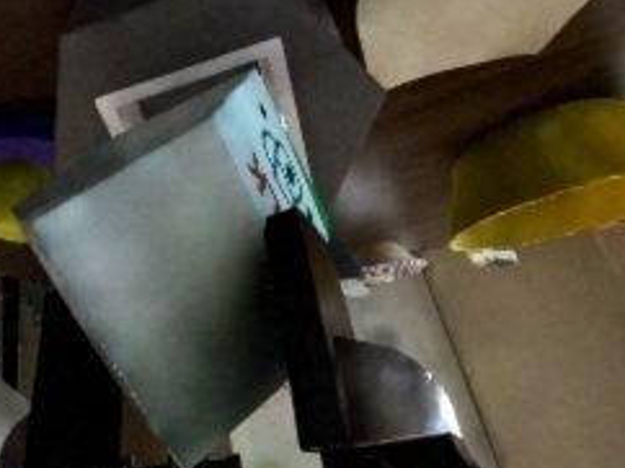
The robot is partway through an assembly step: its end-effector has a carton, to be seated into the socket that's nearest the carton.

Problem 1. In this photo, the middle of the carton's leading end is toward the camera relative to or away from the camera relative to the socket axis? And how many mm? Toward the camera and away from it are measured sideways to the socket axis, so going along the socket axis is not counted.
toward, 1 mm

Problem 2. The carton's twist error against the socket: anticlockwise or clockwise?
The twist error is anticlockwise.

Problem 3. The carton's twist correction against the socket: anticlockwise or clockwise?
The twist correction is clockwise.

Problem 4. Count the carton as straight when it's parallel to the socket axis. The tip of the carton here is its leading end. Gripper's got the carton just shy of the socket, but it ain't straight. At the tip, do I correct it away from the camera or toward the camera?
Toward

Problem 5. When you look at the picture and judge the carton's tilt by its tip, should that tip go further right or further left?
The tip should go further left.

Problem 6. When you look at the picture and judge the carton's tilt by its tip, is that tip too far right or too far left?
The tip is too far right.

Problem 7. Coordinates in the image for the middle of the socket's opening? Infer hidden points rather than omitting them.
(212, 147)

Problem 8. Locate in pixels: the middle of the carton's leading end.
(219, 175)

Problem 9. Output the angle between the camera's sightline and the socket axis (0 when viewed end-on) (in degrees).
34°

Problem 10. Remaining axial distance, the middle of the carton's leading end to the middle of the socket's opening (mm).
17 mm

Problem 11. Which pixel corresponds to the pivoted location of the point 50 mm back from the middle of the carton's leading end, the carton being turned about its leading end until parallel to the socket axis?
(248, 311)

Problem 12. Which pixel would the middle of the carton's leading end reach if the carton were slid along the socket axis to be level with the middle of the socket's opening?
(213, 145)
